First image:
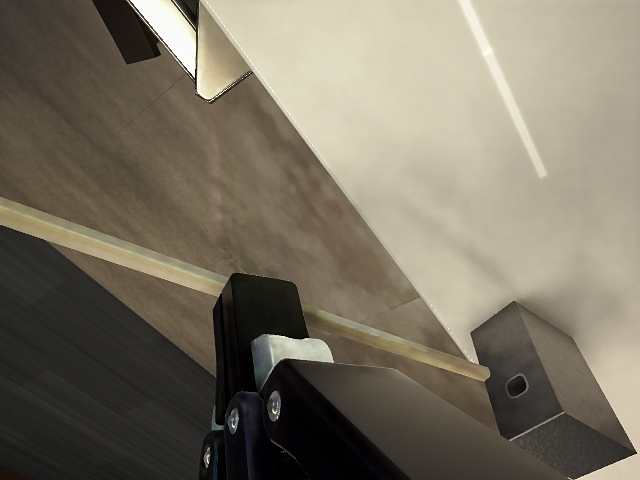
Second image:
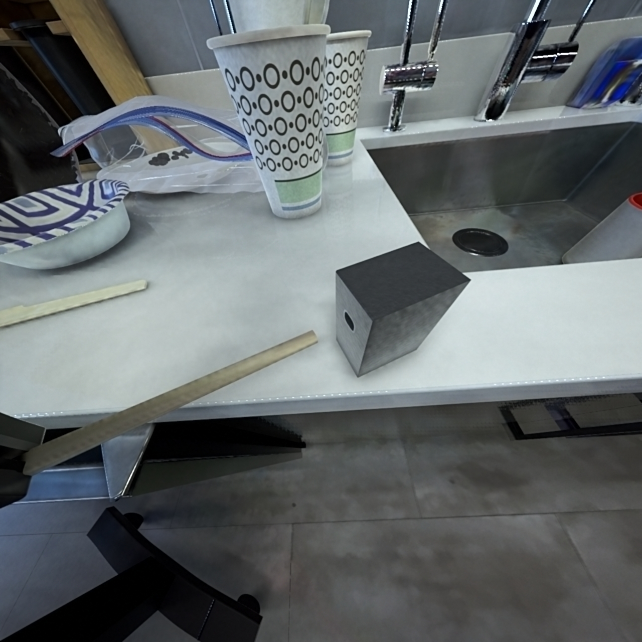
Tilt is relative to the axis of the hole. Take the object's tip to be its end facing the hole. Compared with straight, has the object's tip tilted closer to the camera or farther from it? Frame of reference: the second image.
Farther from the camera.

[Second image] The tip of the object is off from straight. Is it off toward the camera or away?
away

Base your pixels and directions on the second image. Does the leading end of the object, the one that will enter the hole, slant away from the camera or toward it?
away

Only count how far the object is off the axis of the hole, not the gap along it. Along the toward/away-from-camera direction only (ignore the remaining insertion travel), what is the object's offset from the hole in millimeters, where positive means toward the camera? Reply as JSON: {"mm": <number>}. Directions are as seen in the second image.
{"mm": 2}
